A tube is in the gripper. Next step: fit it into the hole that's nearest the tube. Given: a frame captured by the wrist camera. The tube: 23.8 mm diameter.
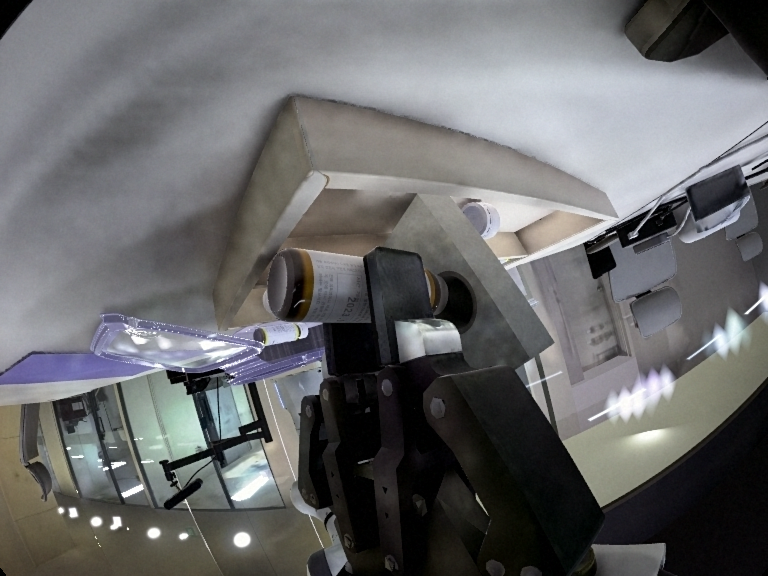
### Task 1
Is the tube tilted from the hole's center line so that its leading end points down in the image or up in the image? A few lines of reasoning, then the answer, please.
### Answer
Leading end at (432, 294)
50 mm back along its center line: (333, 288)
If it were straight, that would be at (334, 315)
The difference has a component of 26.4 px up in the image
At about 2.88 px/mm, that's 26.4 / 2.88 = 9.2 mm
Its rear end leans asin(9.2 / 50) = 11° that way, so its leading end points down in the image
So: down
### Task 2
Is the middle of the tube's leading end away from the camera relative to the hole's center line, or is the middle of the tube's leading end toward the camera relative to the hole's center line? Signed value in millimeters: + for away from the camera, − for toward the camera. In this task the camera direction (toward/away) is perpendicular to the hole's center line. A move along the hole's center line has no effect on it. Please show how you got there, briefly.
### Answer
Leading end at (432, 294), hole at (450, 303)
Gap along the axis ≈ 5.4 mm
Pushed straight in, it lands at (440, 293)
Its miss has a component of 7.0 px away from the camera
Scale that way ≈ 1.66 px/mm
Offset = 7.0 / 1.66 = 4.2 mm
So: 4.2
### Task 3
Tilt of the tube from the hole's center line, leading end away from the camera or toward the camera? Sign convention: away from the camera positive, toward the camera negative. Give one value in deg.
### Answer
2
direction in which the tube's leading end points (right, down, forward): [0.78, 0.06, 0.62]
